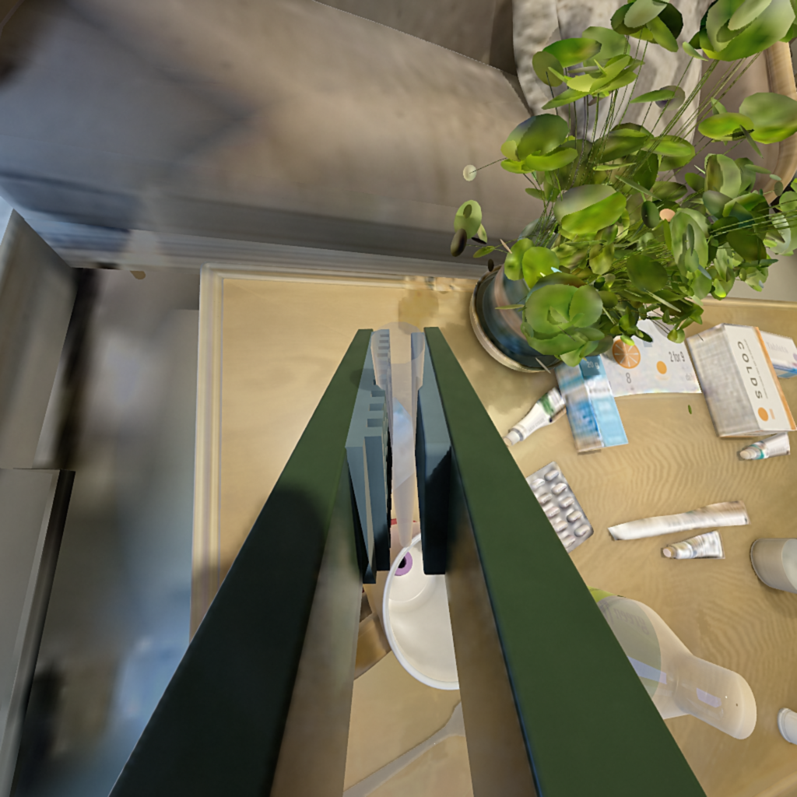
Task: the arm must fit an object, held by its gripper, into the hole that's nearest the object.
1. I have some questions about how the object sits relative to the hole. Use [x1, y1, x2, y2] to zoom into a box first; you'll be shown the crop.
[350, 520, 450, 620]
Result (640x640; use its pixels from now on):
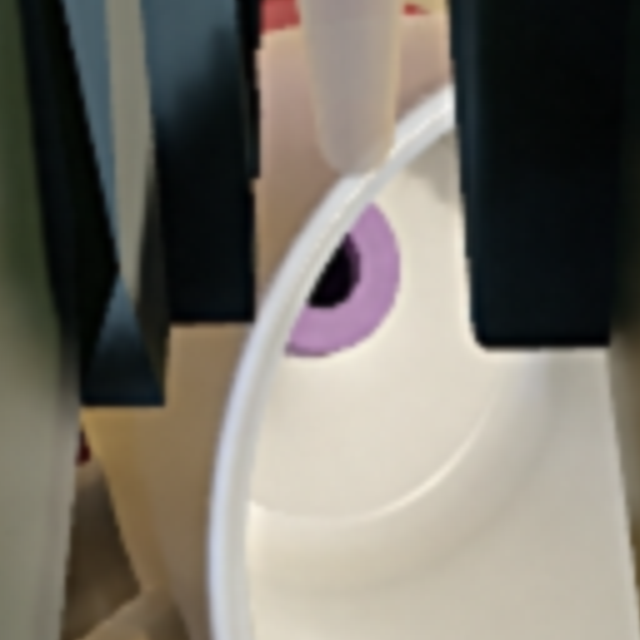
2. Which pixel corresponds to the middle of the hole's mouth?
(322, 265)
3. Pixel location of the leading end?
(356, 136)
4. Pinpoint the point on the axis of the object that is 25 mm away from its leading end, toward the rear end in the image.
(354, 96)
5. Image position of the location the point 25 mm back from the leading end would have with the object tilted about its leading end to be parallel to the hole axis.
(374, 105)
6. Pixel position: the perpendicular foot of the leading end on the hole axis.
(364, 220)
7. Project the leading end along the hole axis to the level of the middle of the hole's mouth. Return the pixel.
(317, 202)
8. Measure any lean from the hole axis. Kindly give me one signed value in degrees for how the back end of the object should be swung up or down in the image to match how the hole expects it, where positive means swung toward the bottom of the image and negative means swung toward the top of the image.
+2°
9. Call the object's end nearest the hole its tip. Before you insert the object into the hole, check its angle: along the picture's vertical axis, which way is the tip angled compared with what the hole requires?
Down
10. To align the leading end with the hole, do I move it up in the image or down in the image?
down
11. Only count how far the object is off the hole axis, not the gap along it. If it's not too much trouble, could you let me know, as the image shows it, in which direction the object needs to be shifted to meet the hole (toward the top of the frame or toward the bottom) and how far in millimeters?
Toward the bottom of the frame, 7.3 mm
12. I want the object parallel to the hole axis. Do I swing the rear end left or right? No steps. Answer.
right
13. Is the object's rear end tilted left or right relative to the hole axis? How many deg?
4 degrees left
